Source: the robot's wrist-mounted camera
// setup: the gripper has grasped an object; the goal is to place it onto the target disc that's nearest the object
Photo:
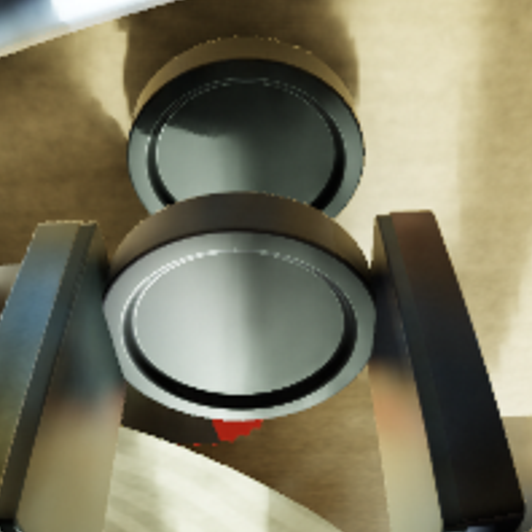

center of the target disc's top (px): [246, 166]
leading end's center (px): [239, 299]
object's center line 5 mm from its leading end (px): [239, 330]
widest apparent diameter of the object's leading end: 265 px
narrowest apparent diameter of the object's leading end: 192 px
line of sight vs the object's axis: 44°
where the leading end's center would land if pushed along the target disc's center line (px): [239, 205]
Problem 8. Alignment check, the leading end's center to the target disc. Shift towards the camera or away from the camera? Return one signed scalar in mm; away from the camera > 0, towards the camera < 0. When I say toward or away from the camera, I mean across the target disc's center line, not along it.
-6.7
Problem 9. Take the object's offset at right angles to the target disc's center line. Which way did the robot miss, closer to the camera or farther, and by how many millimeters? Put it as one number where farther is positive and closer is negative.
+6.7 mm
